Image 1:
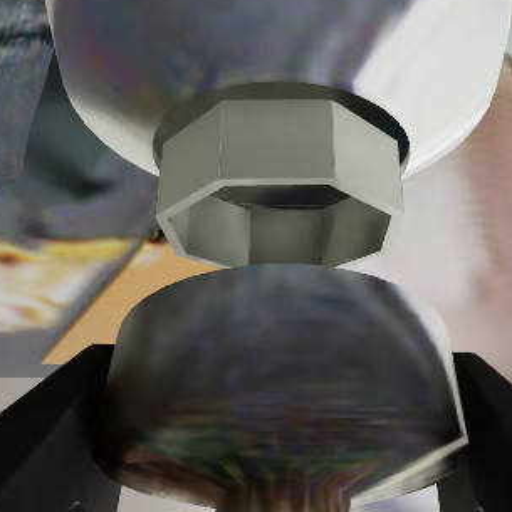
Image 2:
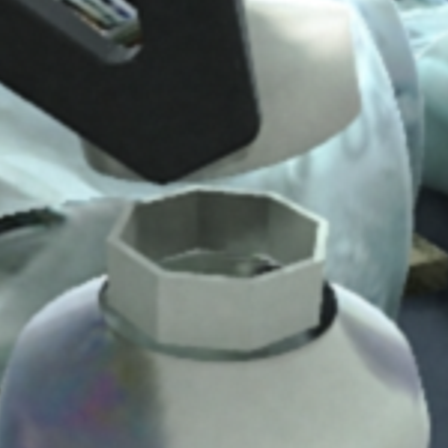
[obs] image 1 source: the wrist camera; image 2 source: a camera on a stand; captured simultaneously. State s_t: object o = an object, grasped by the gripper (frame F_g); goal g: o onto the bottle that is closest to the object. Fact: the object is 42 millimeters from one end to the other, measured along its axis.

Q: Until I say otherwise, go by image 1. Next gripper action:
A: Swing the object's tail end 13° away from the viewer, pivoting on its leading end. Then slide it straight on.
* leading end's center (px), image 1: (284, 349)
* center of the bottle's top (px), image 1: (281, 236)
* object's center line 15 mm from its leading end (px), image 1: (283, 490)
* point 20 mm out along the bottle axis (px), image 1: (279, 400)
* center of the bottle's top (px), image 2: (221, 229)
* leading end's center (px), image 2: (224, 130)
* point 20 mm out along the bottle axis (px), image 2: (224, 90)
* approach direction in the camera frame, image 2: [-0.07, 0.85, 0.52]
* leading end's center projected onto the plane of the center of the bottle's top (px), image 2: (222, 228)
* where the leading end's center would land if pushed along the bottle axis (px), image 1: (285, 236)

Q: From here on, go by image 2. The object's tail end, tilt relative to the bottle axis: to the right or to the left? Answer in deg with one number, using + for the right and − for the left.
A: -13

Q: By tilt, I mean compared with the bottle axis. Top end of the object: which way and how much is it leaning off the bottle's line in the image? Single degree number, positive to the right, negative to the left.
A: -13°
